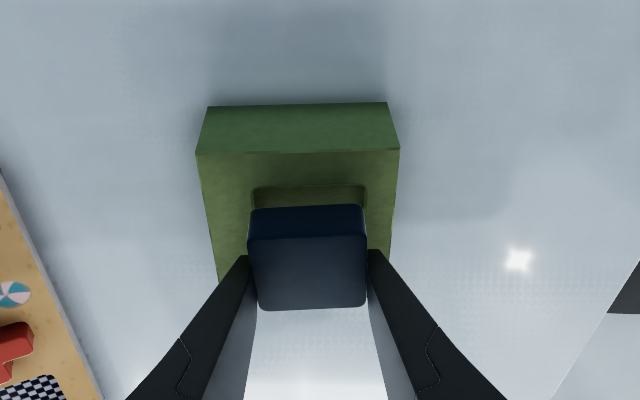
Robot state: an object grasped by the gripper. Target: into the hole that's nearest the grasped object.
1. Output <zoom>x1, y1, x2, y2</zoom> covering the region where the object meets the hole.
<zoom>230, 120, 440, 330</zoom>
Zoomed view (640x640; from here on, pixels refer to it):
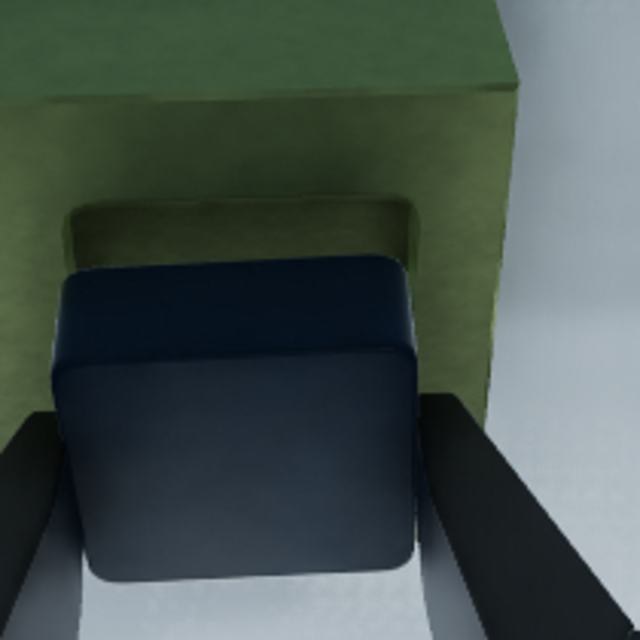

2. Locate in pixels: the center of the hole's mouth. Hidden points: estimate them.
[244, 335]

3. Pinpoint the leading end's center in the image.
[241, 379]

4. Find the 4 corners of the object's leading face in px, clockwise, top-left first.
[55, 266], [407, 248], [405, 479], [97, 493]

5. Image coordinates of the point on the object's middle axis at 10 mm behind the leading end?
[242, 458]

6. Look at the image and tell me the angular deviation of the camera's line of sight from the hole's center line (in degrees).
41

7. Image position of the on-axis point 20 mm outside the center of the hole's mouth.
[249, 482]

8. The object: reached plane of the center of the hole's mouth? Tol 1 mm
No

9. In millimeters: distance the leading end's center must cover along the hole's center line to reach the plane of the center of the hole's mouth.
6.1 mm

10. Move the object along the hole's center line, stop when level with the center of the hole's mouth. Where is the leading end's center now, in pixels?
[240, 338]

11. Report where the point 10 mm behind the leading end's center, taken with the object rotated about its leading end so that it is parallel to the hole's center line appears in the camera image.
[244, 453]

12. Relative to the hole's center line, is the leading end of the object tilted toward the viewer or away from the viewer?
Toward

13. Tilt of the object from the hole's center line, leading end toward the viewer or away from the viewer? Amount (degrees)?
4° toward

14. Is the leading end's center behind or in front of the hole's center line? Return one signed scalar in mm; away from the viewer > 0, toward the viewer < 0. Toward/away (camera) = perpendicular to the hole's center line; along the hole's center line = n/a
+0.3

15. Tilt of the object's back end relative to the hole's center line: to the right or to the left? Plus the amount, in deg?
1° left

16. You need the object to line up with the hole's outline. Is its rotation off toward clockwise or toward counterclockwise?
It's off toward counterclockwise.

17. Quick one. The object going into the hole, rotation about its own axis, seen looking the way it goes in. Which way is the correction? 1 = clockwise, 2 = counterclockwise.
1

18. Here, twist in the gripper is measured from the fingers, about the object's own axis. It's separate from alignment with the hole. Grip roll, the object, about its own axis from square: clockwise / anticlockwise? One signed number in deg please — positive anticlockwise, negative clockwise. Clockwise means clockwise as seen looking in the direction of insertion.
0

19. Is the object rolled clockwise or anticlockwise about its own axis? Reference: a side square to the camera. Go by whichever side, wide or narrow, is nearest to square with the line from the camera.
Anticlockwise

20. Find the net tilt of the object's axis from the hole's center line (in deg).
4

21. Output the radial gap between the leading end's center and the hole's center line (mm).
0.5
